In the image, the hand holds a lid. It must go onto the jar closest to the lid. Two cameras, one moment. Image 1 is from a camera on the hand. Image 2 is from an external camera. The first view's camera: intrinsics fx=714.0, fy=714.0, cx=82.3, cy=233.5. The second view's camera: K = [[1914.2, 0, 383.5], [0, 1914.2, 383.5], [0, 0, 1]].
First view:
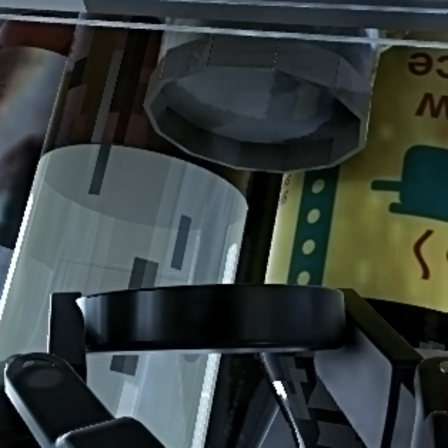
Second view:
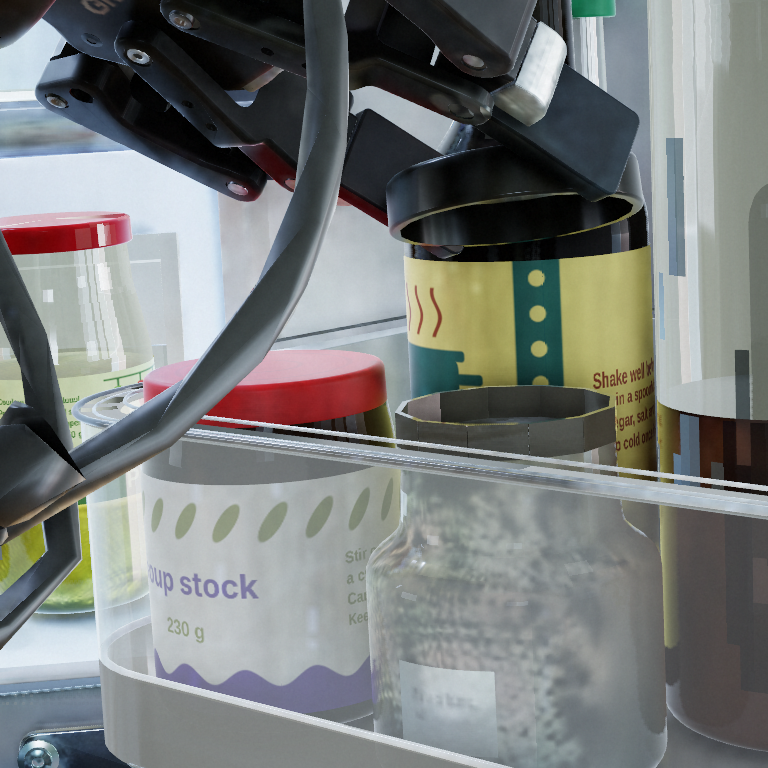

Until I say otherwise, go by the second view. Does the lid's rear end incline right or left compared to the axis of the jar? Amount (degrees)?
left, 4°
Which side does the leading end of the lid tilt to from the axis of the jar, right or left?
right
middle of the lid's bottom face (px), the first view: (204, 298)
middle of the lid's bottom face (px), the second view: (516, 221)
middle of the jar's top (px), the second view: (506, 403)
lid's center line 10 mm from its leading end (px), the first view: (206, 342)
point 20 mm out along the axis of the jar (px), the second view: (503, 318)
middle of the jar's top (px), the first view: (251, 127)
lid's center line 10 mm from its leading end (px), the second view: (511, 178)
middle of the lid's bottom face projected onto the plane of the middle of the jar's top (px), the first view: (240, 130)
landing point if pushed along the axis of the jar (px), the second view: (522, 402)
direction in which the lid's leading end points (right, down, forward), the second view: [0.10, 0.99, -0.11]
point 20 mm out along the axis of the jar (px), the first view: (235, 204)
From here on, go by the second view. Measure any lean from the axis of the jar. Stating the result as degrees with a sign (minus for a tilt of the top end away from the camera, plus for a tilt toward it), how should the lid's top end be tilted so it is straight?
+16°
